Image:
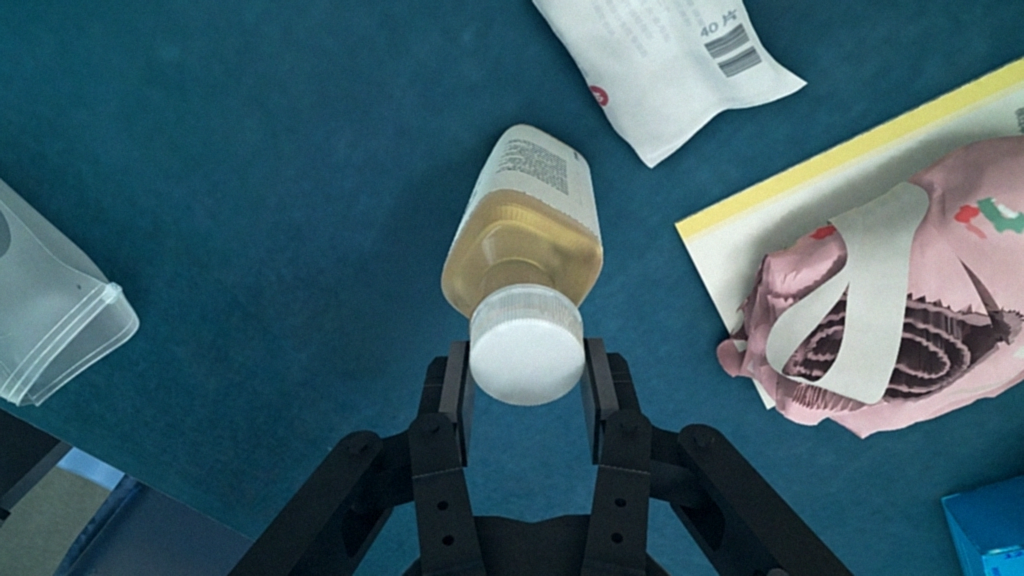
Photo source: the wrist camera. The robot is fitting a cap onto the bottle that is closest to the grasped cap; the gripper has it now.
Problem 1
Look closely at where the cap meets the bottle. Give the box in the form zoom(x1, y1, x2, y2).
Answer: zoom(400, 240, 640, 480)
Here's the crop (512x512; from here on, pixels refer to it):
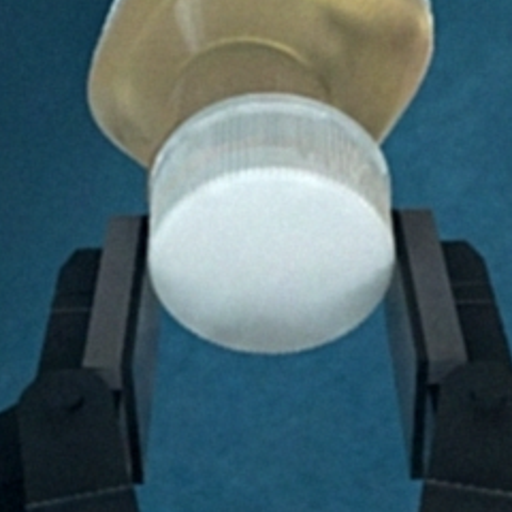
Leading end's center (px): (269, 191)
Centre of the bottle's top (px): (241, 188)
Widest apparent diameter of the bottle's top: 192 px
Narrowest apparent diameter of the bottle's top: 162 px
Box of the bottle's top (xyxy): [146, 103, 338, 267]
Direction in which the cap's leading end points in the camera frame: [0.01, -0.56, 0.83]
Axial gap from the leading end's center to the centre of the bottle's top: 8 mm
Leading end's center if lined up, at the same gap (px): (238, 213)
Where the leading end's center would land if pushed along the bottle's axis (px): (271, 166)

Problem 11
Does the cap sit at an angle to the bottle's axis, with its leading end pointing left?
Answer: Yes

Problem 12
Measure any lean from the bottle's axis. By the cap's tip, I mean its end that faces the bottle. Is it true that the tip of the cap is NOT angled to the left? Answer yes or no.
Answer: no

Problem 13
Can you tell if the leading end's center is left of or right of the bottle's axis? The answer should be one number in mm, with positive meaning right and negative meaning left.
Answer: 5

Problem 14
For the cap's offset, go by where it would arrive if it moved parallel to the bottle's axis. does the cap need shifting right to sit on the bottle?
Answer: no

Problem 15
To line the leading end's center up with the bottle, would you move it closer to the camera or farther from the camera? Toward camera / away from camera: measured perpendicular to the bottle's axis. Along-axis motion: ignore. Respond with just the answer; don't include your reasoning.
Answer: Farther

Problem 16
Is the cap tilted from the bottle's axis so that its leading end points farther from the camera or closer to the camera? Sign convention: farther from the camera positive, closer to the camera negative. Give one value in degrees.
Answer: -5

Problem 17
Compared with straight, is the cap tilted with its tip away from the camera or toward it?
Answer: It's tilted with its tip toward the camera.
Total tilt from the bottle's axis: 6 degrees
